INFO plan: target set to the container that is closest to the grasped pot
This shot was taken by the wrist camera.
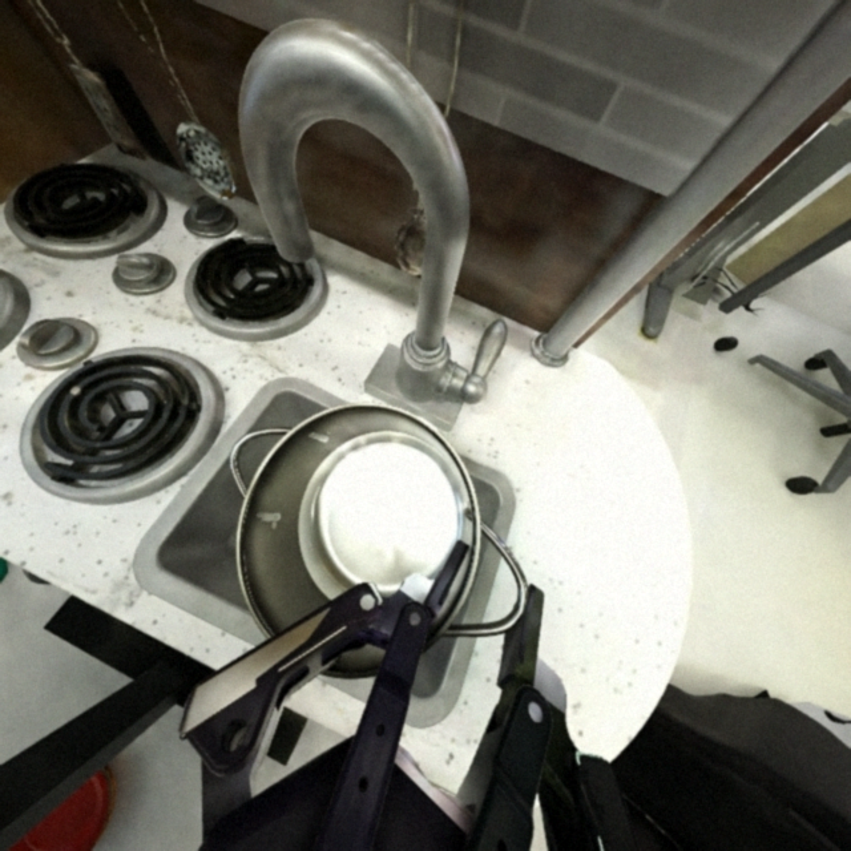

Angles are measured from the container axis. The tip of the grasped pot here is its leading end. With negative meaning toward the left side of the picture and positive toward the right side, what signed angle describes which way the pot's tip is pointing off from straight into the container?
+17°
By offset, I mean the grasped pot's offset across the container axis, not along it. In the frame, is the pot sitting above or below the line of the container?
Above
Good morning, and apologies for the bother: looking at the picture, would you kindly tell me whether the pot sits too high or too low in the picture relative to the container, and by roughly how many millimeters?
Too high, by 6.1 mm
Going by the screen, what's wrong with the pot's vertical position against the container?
It's high
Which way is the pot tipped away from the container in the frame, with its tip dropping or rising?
rising
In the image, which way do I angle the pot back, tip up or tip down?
Tip down
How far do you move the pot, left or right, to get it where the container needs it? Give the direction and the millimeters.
32.0 mm left
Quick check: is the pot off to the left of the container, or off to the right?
It's off to the right.
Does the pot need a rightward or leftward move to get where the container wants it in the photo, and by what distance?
Leftward, 32.0 mm
